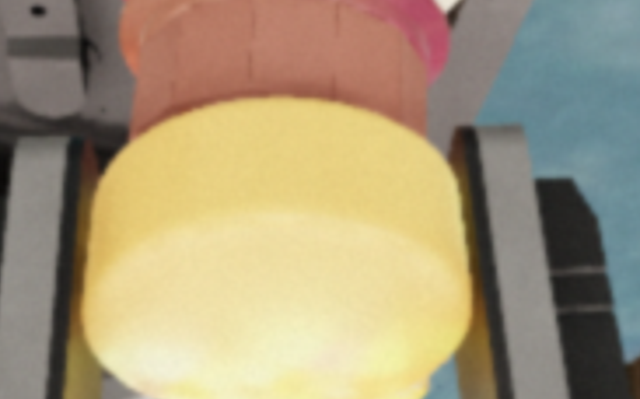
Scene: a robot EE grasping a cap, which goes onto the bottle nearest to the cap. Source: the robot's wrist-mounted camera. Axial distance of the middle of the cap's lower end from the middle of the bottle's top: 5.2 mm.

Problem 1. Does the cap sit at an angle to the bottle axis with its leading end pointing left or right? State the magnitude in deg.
4.6 degrees left

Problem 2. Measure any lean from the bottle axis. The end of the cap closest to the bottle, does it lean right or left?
It leans left.

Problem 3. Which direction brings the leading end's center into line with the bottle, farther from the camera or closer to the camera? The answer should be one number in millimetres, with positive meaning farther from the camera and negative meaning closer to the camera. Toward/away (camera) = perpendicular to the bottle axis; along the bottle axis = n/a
2.9

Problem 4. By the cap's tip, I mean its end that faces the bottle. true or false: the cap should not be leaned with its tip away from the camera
true

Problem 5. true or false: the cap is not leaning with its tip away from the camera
false

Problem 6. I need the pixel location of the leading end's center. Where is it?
(281, 201)

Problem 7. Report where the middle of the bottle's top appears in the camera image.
(276, 171)

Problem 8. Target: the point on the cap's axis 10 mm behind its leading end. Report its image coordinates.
(283, 280)

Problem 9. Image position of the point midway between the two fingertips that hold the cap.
(277, 216)

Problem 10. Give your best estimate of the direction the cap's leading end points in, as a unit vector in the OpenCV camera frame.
[-0.08, -0.77, 0.64]

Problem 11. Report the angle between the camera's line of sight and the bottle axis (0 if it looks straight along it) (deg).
61.8

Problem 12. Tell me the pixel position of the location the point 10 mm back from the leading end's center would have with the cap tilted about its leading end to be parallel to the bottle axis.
(275, 288)

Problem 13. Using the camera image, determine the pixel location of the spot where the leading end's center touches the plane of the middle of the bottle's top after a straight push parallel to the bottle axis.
(284, 159)
